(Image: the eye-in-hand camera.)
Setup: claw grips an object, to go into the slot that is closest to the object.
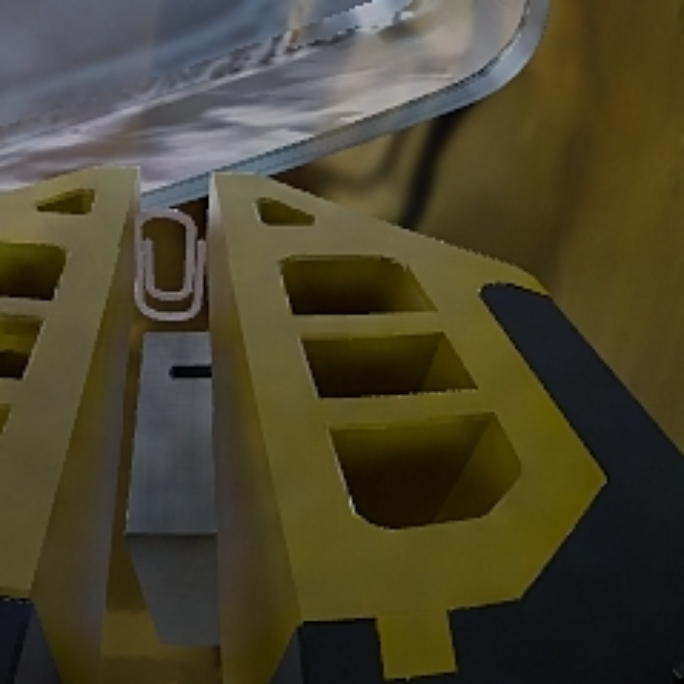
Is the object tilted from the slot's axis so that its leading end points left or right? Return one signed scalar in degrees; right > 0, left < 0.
-4

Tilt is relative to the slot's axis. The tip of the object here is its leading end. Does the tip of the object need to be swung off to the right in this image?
Yes.

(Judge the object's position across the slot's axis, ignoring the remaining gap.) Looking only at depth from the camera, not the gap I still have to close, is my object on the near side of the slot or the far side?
It's on the far side.

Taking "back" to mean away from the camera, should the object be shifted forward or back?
forward

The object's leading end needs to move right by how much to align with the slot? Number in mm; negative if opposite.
+3.8

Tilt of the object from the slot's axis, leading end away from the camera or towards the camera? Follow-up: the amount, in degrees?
19 degrees away

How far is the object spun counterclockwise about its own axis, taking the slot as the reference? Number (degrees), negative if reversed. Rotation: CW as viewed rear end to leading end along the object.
-1
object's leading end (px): [168, 318]
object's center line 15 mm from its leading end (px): [168, 268]
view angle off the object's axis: 23 degrees
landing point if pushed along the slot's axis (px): [169, 329]
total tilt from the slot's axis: 19 degrees
